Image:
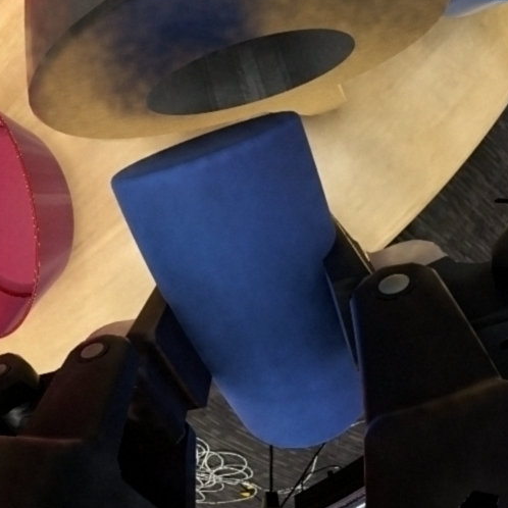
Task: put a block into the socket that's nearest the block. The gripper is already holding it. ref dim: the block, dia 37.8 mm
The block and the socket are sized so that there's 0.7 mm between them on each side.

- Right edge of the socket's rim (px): (350, 54)
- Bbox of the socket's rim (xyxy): [145, 29, 354, 115]
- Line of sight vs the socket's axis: 75.0 degrees
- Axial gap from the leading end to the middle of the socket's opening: 7.8 mm
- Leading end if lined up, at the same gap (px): (265, 121)
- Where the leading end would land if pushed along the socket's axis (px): (191, 103)
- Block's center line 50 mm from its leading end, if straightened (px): (271, 369)
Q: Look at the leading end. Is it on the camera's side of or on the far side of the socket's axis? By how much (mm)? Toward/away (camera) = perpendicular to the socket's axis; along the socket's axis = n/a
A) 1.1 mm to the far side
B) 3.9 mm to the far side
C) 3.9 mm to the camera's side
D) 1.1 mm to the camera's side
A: B
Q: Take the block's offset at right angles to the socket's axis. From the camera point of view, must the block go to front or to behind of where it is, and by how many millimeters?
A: To front, 3.9 mm
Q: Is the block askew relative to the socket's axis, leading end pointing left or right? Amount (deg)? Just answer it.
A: Left, 3.7 degrees
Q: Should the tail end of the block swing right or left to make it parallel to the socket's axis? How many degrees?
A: Left, 3.7 degrees
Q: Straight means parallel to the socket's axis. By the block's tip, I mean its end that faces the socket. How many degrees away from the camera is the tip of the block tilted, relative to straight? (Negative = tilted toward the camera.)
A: -13.1°
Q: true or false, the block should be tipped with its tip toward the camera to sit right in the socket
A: false
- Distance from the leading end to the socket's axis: 12.9 mm
